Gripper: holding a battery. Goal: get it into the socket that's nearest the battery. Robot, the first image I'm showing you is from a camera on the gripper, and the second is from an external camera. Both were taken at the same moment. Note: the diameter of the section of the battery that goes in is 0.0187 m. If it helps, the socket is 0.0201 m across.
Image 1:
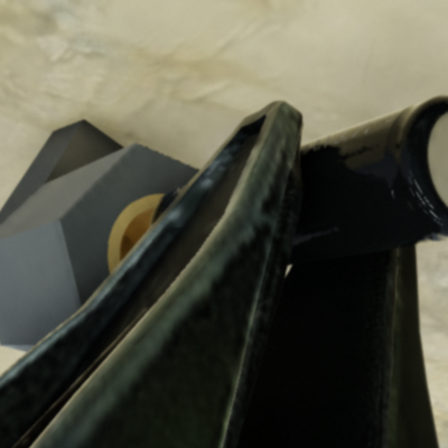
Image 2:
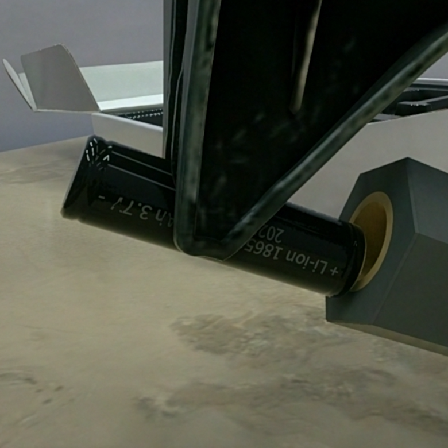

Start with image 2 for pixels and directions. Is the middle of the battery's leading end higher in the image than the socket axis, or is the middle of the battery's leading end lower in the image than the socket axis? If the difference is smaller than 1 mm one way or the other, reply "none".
Lower

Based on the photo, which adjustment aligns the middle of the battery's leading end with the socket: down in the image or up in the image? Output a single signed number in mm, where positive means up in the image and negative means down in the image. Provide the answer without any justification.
6.1

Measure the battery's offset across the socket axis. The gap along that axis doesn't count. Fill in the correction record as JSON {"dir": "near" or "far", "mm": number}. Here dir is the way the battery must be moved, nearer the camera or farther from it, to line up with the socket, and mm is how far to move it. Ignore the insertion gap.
{"dir": "near", "mm": 1.5}

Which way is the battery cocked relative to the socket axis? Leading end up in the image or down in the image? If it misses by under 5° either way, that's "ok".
ok

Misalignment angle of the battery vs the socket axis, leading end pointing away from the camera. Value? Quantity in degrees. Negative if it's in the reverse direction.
0.6

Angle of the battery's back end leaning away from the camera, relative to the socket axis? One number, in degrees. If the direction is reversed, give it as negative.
-0.6
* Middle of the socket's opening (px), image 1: (166, 257)
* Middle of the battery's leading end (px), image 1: (186, 233)
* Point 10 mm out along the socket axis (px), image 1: (194, 252)
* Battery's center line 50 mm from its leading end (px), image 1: (369, 191)
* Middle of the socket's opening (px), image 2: (364, 240)
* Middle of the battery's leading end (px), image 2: (349, 262)
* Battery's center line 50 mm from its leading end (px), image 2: (152, 196)
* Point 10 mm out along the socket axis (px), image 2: (328, 228)
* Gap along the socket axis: 1.0 mm
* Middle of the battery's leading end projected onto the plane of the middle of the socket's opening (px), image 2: (353, 264)
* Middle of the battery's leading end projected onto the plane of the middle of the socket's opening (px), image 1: (184, 234)
